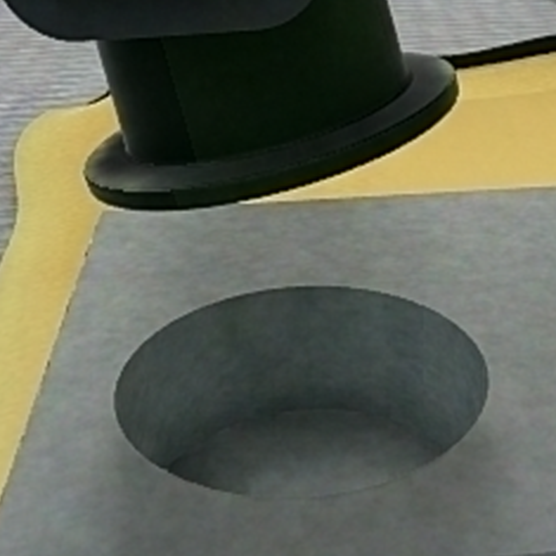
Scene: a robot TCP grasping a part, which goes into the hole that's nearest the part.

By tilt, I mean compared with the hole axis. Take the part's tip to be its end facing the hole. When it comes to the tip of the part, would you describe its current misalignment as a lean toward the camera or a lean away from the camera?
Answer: Toward
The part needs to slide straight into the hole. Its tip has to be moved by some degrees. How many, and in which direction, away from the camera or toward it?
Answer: 4 degrees, away from the camera.
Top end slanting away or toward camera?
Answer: away
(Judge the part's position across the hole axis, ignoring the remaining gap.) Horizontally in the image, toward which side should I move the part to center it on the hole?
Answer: The right.
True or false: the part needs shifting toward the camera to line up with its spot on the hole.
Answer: True
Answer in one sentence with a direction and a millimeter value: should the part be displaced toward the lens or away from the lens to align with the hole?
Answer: It should be displaced 2.9 mm toward the lens.
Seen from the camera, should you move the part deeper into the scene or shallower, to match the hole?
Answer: Shallower
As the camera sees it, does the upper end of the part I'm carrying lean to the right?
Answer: No
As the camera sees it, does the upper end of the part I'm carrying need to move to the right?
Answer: Yes
